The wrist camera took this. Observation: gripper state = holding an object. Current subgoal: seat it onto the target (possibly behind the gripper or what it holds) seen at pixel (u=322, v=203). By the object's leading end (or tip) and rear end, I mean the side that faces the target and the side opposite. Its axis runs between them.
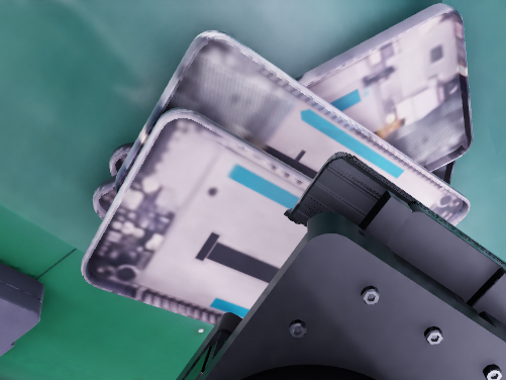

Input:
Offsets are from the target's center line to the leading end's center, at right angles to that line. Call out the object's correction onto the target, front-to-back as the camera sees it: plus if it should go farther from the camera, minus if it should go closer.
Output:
-10.5 mm
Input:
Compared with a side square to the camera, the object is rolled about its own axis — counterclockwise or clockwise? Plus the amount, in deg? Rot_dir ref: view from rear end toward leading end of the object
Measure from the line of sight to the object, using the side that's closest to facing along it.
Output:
Counterclockwise, 34°
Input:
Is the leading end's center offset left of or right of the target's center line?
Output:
Left
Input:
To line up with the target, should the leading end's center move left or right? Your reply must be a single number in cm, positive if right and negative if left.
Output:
2.12
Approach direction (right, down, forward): [-0.29, -0.66, 0.69]
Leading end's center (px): (302, 269)
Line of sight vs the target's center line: 43°
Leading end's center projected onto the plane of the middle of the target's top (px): (288, 237)
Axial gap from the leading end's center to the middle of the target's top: 2.17 cm
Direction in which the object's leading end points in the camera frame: [-0.26, -0.54, 0.80]
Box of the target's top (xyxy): [106, 23, 477, 296]
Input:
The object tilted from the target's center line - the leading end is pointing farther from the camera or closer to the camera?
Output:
Farther
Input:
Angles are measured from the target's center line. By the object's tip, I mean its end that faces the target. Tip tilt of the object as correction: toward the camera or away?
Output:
As correction, the tip should be tilted 10° toward the camera.
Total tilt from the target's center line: 10°
